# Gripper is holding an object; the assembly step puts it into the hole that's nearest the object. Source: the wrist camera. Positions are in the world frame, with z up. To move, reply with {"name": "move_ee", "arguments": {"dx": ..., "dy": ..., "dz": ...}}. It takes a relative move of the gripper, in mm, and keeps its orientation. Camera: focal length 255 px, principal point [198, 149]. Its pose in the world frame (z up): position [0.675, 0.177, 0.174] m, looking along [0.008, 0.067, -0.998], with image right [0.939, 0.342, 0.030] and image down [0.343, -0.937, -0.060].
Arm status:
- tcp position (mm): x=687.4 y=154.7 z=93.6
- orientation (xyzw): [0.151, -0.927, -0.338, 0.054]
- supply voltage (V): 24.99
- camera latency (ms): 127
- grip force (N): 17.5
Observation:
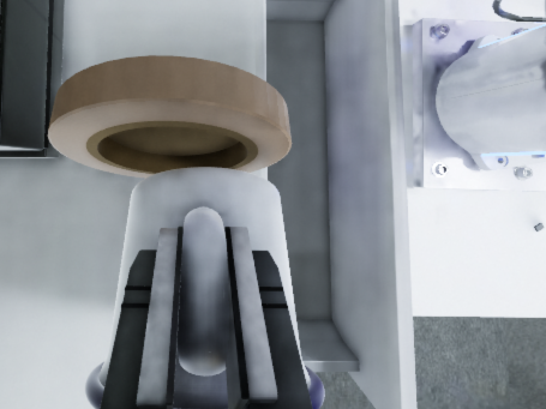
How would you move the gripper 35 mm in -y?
{"name": "move_ee", "arguments": {"dx": 0.0, "dy": -35.0, "dz": 0.0}}
